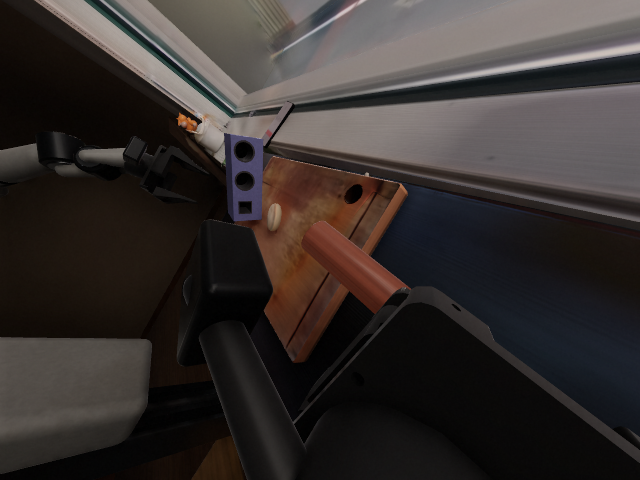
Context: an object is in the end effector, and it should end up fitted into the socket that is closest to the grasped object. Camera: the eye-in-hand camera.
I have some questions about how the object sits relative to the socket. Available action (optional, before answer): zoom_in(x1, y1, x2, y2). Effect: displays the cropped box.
zoom_in(200, 100, 470, 370)
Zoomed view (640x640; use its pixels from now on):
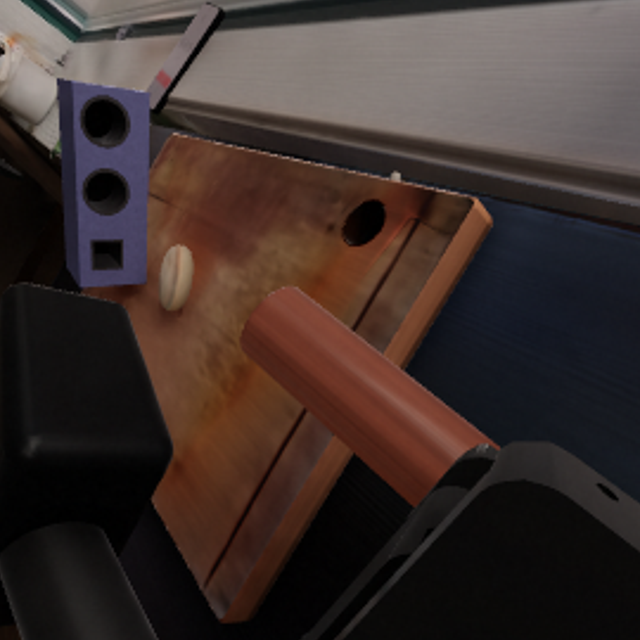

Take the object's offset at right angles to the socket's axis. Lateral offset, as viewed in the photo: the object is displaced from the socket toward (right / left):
Left

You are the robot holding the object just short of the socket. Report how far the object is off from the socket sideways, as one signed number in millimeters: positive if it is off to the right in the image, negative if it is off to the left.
-12 mm

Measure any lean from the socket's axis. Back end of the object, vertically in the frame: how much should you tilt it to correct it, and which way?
19°, up

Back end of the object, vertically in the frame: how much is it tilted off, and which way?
19°, down

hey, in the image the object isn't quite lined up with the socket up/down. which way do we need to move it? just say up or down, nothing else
down

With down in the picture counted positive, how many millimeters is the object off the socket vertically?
-14 mm

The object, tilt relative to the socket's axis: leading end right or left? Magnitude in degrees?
15° left

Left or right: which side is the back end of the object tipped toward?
Right

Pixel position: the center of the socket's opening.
(106, 192)

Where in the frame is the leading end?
(268, 318)

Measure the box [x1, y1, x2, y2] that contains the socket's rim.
[86, 172, 126, 211]

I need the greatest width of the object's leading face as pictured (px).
83

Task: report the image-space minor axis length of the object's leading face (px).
35

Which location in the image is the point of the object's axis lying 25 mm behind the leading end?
(318, 360)

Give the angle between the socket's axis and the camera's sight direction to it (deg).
18

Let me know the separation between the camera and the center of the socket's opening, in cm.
44.0 cm

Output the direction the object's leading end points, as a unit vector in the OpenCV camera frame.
[-0.71, -0.60, 0.38]

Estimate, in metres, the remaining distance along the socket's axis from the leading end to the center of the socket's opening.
Can't tell exactly from this far: roughly 0.260 to 0.305 m. A closer look would help.

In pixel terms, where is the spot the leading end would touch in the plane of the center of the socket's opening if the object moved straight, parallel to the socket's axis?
(87, 176)

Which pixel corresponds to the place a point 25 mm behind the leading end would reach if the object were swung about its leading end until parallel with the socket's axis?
(307, 348)
